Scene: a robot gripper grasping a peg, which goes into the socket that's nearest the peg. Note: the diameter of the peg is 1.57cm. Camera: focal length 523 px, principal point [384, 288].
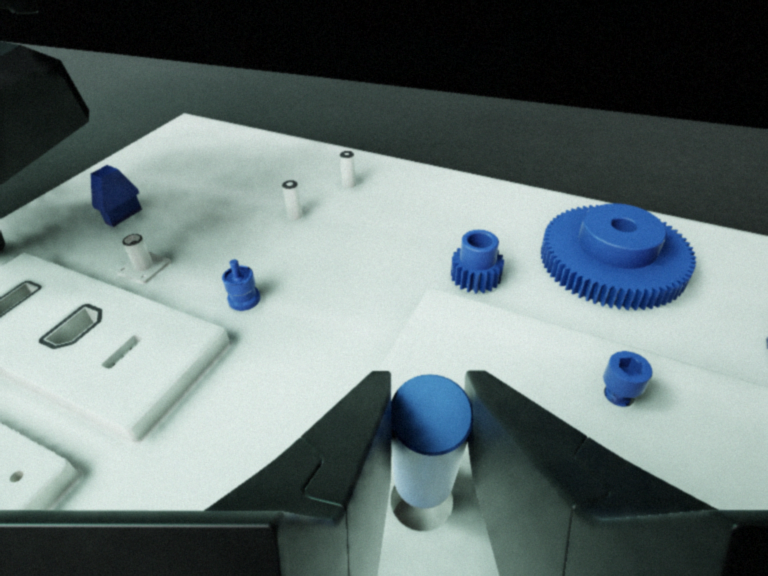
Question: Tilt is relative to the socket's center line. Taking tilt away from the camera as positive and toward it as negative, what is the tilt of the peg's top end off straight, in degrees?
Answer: -14°
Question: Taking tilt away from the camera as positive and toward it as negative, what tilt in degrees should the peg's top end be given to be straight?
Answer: +14°
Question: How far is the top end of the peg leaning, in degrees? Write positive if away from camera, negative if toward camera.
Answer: -14°
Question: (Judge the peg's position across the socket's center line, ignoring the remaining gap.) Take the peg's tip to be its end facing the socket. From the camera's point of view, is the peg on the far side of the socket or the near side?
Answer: The far side
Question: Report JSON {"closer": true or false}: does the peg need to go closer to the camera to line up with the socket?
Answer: {"closer": true}
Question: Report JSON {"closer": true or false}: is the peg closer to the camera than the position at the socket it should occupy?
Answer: {"closer": false}
